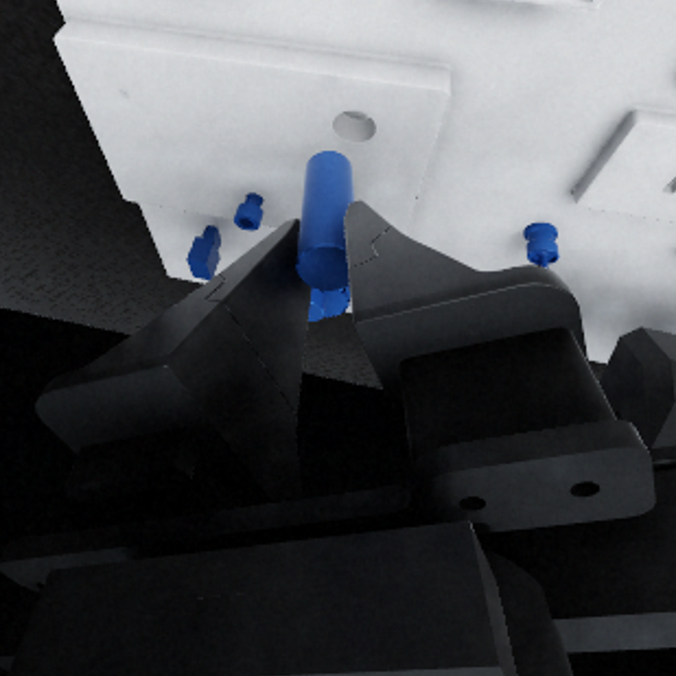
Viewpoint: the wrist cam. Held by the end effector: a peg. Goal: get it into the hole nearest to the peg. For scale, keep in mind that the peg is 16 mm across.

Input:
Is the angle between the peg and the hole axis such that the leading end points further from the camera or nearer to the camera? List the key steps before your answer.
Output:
If it were straight, the peg would be seen about 50° from end-on
It's seen about 31° from end-on
Its rear end leans 50 - 31 = 19° nearer to the camera, so its leading end points further from the camera
Final answer: further

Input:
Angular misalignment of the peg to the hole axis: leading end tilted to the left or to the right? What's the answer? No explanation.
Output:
left

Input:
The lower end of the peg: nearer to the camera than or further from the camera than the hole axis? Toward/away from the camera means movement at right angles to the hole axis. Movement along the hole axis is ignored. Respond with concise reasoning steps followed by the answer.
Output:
Leading end at [328, 170], hole at [353, 127]
Gap along the axis ≈ 31.2 mm
Pushed straight in, it lands at [342, 108]
Its miss has a component of 16.4 px nearer to the camera
Scale that way ≈ 1.91 px/mm
Offset = 16.4 / 1.91 = 8.6 mm
Final answer: nearer

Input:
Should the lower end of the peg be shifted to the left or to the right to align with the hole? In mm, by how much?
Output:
5.6 mm right
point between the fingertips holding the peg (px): [332, 219]
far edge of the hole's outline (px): [350, 142]
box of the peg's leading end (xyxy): [305, 150, 352, 190]
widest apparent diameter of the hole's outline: 43 px
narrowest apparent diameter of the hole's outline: 31 px
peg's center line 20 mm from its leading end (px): [328, 204]
